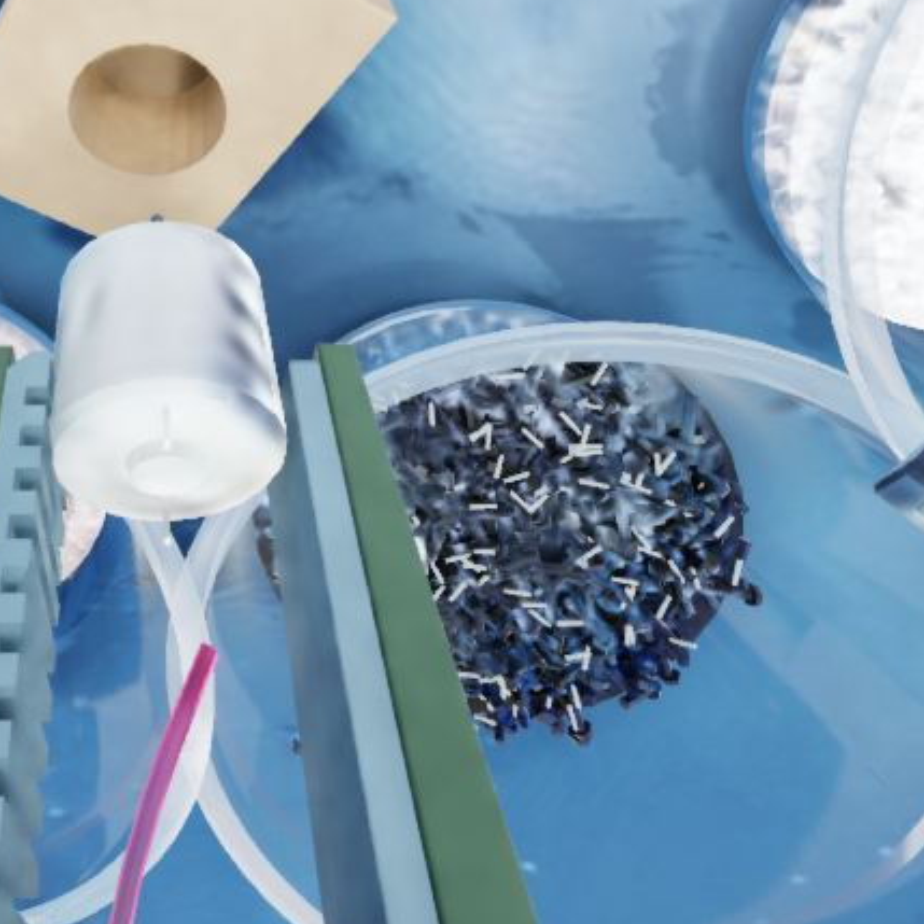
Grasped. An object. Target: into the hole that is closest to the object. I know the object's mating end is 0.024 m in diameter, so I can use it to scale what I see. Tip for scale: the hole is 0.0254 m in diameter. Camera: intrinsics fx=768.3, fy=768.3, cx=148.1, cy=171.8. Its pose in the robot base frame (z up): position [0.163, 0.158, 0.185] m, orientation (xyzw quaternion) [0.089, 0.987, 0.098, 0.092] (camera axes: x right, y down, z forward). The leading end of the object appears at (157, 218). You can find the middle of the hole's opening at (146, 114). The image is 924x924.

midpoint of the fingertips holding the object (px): (163, 421)
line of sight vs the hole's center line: 35°
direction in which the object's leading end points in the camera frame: [-0.01, -0.61, 0.79]
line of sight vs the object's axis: 41°
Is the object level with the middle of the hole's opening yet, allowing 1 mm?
no
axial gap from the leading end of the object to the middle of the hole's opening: 24.3 mm
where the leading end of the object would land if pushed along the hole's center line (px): (165, 115)
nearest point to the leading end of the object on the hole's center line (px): (136, 216)
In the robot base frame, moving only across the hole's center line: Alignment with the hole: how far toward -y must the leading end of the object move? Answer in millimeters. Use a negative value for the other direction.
0.8
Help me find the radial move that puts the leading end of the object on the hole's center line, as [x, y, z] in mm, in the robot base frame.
[2.7, -0.8, 0.4]
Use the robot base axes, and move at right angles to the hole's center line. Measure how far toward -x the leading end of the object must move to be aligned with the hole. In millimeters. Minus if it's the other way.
-2.7
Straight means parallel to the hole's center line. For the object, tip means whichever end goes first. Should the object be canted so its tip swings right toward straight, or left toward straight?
Right
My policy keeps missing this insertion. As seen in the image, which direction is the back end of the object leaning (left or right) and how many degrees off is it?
Right, 4 degrees
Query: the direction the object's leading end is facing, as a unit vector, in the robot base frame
[0.07, -0.45, -0.89]
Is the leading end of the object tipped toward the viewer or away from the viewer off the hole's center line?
away
